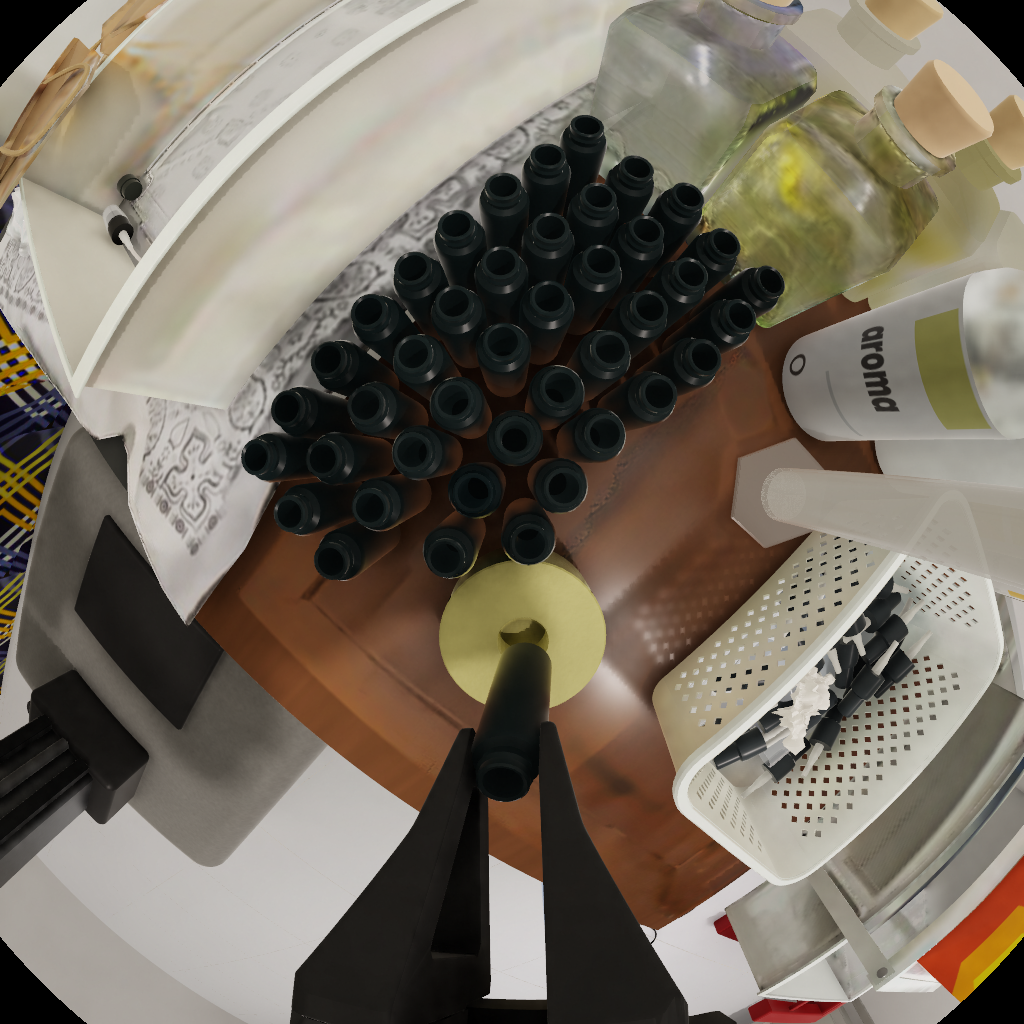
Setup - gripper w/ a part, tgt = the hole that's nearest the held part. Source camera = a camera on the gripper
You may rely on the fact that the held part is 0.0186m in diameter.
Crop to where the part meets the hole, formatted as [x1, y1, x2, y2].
[400, 510, 680, 790]
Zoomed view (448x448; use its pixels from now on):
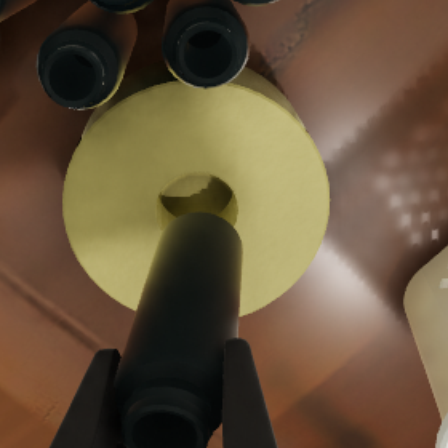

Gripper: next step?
Tilt the part's rear end 6° right, pivoting on its leading end. Move the part 2 mm farther from the camera. Then push it straight in.
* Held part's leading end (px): (200, 248)
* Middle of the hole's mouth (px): (196, 210)
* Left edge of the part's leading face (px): (157, 249)
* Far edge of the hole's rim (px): (198, 248)
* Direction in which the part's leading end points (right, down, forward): [0.11, -0.13, 0.99]
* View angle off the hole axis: 23°
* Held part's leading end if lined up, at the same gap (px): (199, 256)
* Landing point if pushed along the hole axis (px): (197, 203)
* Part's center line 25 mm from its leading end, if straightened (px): (203, 305)
